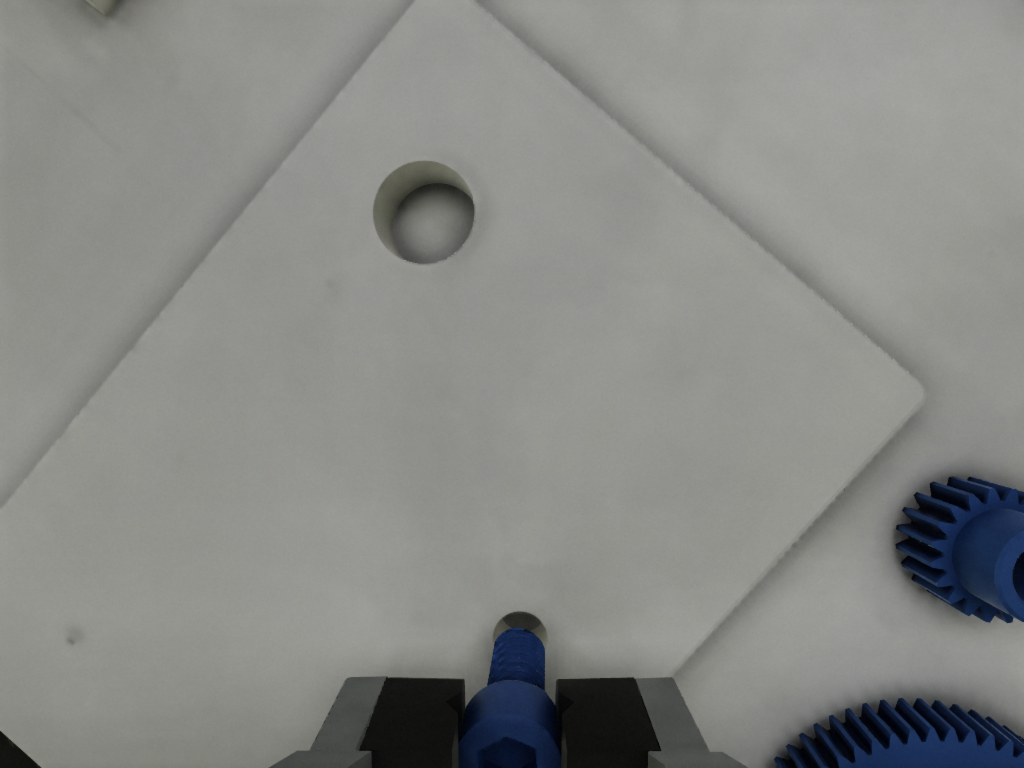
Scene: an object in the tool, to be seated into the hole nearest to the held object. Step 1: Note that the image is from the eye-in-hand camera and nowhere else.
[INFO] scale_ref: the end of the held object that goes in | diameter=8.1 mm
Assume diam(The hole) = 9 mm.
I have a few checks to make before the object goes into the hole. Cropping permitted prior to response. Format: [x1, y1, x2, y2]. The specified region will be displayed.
[400, 558, 610, 768]
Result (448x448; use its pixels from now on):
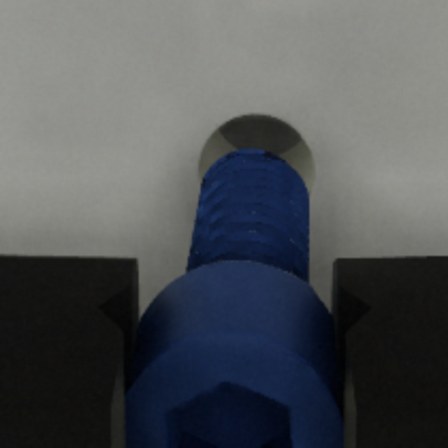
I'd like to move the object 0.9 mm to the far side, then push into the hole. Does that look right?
Yes. It's already straight, so go ahead.
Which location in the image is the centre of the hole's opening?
(256, 172)
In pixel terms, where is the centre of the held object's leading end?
(254, 199)
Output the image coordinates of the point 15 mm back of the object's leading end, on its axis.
(243, 312)
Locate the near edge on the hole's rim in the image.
(261, 115)
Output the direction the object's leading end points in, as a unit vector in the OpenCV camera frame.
[0.06, -0.06, 1.00]
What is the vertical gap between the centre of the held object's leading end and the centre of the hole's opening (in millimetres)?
6.8
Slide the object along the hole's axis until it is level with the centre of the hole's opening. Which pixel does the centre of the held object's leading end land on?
(258, 161)
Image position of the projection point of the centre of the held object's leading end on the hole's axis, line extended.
(252, 212)
